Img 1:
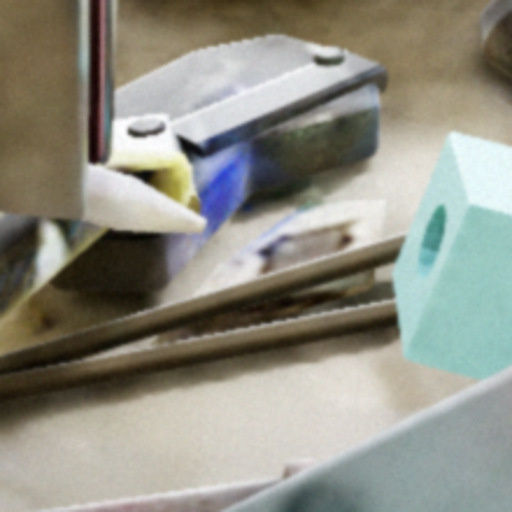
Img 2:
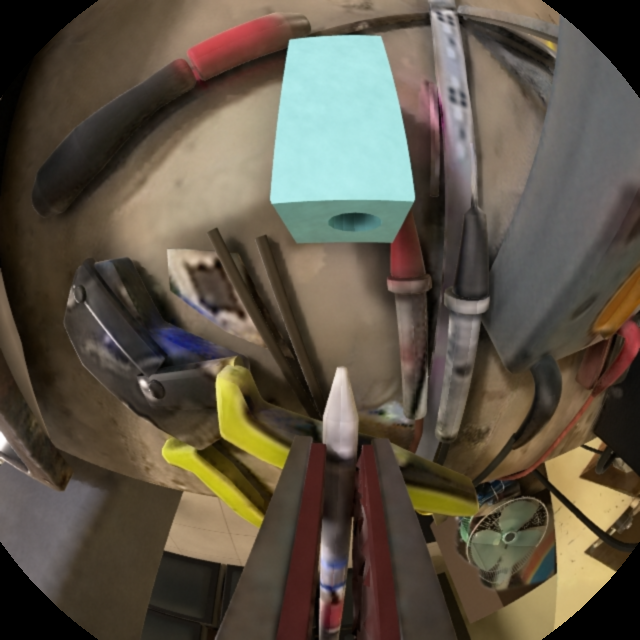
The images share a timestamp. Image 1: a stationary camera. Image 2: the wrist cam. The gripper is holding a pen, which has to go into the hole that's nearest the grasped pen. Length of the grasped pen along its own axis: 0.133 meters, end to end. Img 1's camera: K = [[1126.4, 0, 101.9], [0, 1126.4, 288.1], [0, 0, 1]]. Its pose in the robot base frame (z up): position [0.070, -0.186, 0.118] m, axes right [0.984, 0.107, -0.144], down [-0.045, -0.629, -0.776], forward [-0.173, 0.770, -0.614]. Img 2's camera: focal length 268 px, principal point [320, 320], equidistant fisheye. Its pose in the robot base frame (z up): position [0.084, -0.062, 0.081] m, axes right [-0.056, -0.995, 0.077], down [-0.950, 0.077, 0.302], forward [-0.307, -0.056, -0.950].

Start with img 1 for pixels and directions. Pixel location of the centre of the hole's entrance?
[431, 241]
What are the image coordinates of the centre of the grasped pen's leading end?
[205, 227]
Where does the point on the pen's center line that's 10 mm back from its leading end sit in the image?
[130, 204]
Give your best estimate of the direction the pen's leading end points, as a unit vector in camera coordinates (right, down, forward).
[0.96, 0.28, -0.02]
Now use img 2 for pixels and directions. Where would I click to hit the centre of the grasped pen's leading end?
[341, 366]
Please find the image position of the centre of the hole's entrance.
[355, 222]
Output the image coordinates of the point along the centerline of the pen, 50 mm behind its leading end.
[334, 551]
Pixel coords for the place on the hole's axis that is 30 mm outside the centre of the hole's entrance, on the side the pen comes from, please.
[355, 390]
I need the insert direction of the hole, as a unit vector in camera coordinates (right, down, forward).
[0.01, -1.00, 0.02]
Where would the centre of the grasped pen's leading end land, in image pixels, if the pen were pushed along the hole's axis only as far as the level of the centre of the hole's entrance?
[341, 235]
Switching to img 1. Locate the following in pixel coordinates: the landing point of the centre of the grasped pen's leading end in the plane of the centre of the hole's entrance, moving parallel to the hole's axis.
[409, 281]
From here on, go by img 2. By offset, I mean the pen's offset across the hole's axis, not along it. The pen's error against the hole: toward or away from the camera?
Away
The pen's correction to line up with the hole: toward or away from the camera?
Toward
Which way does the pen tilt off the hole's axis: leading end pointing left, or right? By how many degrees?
0 deg
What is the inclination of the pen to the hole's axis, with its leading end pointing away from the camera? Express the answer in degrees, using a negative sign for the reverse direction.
+1
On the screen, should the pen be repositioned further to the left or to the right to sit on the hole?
It should be repositioned further to the right.
